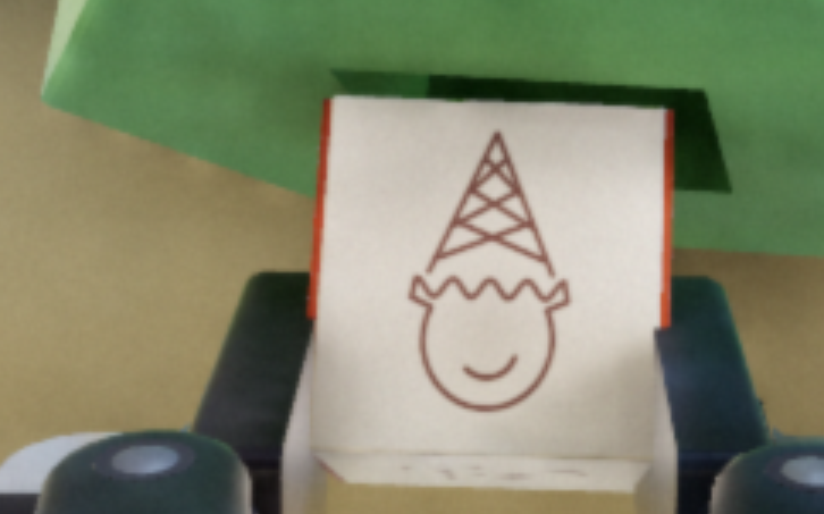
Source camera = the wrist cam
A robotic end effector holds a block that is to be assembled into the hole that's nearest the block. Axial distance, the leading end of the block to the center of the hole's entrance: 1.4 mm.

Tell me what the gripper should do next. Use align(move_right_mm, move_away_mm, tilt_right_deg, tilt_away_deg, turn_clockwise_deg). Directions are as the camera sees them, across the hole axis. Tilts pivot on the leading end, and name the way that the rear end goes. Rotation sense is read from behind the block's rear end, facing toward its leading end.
align(3.4, -0.1, -4, 0, -9)

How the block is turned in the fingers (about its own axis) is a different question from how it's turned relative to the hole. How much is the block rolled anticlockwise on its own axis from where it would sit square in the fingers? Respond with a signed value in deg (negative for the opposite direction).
+2.2

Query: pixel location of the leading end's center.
(504, 146)

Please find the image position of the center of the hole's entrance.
(545, 135)

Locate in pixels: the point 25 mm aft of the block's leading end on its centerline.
(491, 441)

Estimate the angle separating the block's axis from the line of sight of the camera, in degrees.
75.1 deg

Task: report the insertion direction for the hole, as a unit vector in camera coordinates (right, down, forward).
[0.10, -0.95, 0.29]

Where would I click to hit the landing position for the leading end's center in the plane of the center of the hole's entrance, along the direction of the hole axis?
(505, 131)

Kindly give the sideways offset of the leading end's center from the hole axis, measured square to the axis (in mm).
3 mm
